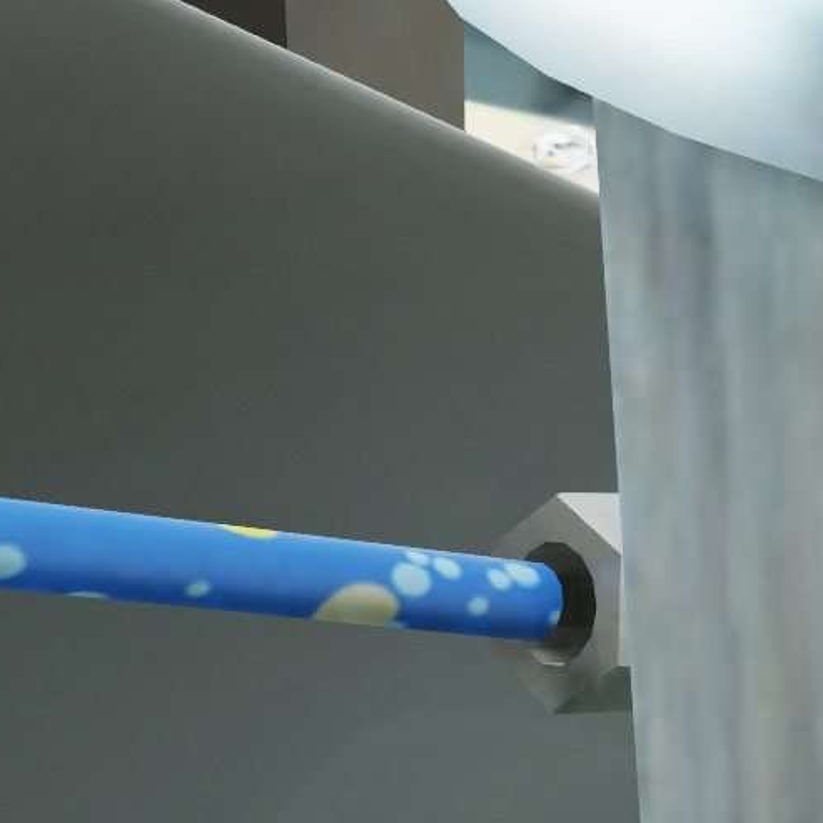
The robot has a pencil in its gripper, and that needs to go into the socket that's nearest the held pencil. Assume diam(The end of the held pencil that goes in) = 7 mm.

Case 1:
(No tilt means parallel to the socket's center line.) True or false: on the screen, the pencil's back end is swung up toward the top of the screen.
True

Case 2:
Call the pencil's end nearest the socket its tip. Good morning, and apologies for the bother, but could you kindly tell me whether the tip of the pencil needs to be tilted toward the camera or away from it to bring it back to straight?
Toward

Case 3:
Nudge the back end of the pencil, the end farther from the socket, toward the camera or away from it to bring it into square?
Away from it

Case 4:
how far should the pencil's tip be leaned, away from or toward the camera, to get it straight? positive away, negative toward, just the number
-5°
